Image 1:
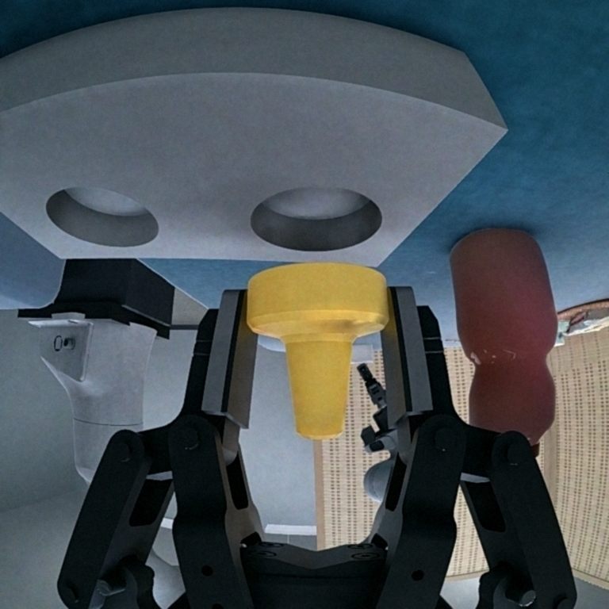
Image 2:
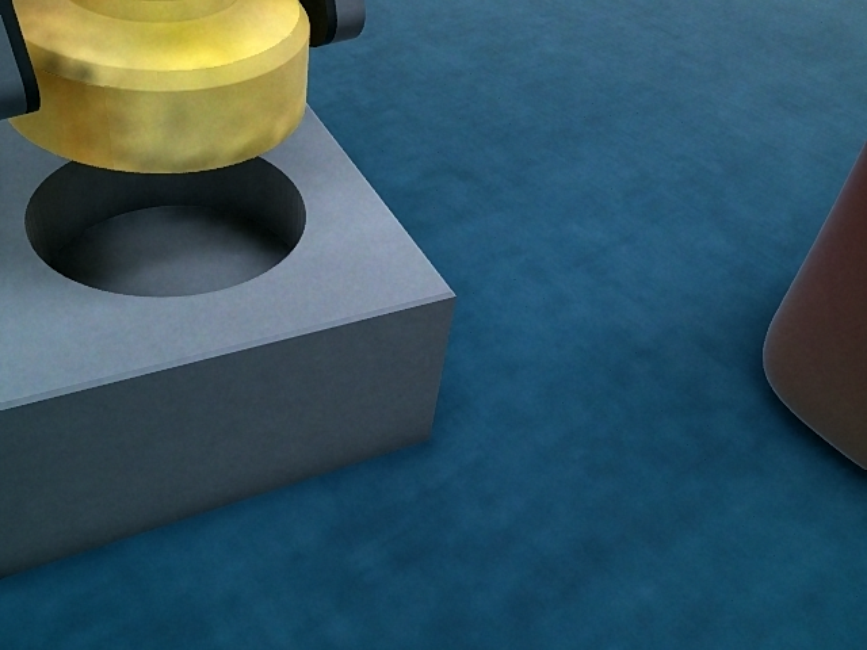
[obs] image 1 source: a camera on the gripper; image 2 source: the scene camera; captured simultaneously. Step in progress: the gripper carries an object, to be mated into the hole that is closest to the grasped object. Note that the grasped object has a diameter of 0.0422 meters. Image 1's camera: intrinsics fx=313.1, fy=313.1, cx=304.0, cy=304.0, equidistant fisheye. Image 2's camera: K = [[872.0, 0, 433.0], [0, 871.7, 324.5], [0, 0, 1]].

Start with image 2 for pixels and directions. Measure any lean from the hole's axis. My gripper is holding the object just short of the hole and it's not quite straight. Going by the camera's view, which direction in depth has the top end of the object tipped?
Toward the camera

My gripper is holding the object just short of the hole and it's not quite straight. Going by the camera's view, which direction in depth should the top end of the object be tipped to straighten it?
Away from the camera

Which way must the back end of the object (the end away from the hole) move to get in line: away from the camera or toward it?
Away from the camera
